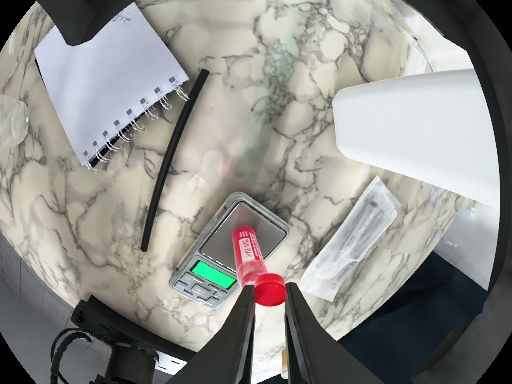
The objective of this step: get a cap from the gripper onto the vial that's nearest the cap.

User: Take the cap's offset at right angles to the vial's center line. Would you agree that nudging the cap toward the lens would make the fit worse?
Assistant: Yes
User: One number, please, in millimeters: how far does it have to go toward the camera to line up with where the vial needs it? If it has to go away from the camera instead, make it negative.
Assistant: -5 mm
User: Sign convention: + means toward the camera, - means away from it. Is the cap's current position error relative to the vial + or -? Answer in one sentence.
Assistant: The error is +.
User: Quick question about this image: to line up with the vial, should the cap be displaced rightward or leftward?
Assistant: It should be displaced leftward.
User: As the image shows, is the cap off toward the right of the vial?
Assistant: Yes
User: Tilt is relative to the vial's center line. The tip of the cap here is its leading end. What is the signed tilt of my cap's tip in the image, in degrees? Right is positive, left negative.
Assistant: 12°
